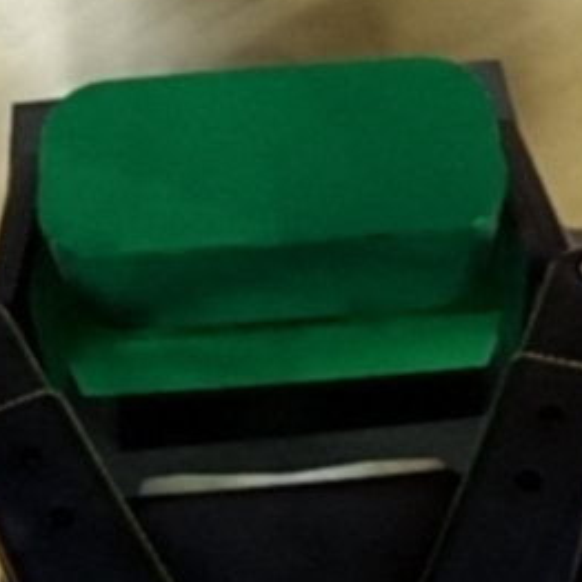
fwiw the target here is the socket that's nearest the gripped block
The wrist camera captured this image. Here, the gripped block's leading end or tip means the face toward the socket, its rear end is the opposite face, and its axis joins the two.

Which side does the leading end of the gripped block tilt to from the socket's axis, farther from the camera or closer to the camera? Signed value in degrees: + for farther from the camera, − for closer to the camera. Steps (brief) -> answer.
Leading end at (278, 293)
30 mm back along its center line: (271, 189)
If it were straight, that would be at (274, 189)
The difference has a component of 0.4 px farther from the camera
At about 6.23 px/mm, that's 0.4 / 6.23 = 0.1 mm
Its rear end leans asin(0.1 / 30) = 0° that way
So: 0
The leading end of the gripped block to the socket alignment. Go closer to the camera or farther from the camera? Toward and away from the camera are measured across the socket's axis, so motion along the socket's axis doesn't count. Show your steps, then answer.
Leading end at (278, 293), socket at (297, 335)
Gap along the axis ≈ 13.4 mm
Pushed straight in, it lands at (280, 329)
Its miss has a component of 6.6 px farther from the camera
Scale that way ≈ 5.33 px/mm
Offset = 6.6 / 5.33 = 1.2 mm
So: closer
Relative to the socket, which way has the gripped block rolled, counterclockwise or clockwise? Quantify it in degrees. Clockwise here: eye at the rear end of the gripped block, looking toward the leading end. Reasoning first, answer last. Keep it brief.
Across its leading end, its midline runs from (83, 307) to (474, 277)
Matched to the socket, that would run from (83, 311) to (473, 273)
So it's rolled about 1° clockwise
So: 1° clockwise
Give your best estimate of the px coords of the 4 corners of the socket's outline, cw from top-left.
(97, 261), (474, 226), (512, 412), (101, 453)
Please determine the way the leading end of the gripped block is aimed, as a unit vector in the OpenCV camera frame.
[0.05, 0.51, 0.86]
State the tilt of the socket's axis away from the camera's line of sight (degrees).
25
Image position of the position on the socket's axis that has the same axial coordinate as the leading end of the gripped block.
(297, 299)
